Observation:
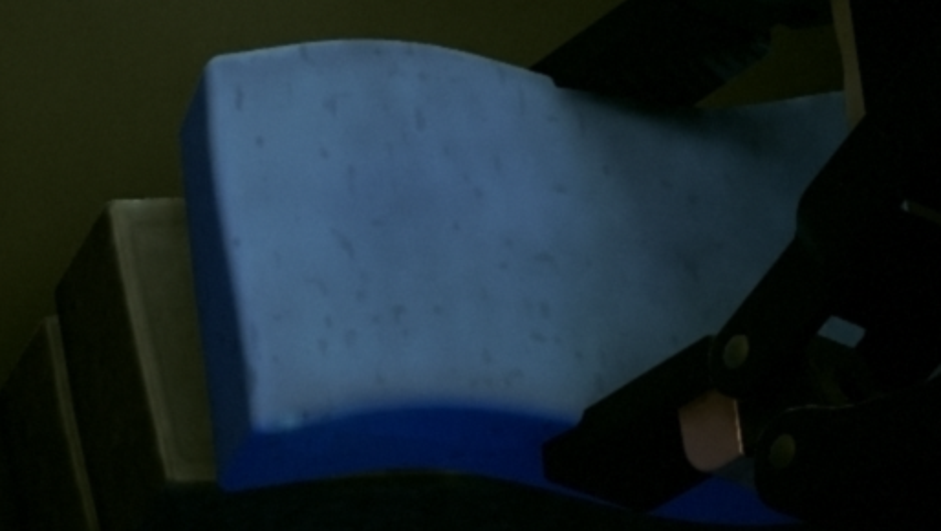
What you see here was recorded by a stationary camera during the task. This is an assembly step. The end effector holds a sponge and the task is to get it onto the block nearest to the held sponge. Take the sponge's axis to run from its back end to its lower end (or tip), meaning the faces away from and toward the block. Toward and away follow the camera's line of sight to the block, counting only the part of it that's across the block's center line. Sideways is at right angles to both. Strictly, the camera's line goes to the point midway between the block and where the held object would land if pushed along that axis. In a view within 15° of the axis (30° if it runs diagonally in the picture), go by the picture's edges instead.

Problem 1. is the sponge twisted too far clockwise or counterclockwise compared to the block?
clockwise
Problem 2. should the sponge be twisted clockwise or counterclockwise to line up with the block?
counterclockwise
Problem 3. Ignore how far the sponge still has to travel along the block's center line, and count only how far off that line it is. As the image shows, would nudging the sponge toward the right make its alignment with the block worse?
Yes
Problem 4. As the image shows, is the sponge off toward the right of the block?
Yes
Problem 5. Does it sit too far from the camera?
No.
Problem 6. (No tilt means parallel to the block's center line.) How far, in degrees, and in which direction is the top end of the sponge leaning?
4° to the left
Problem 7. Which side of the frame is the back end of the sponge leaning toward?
Left
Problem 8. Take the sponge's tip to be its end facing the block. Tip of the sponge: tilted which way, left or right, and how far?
4° to the right
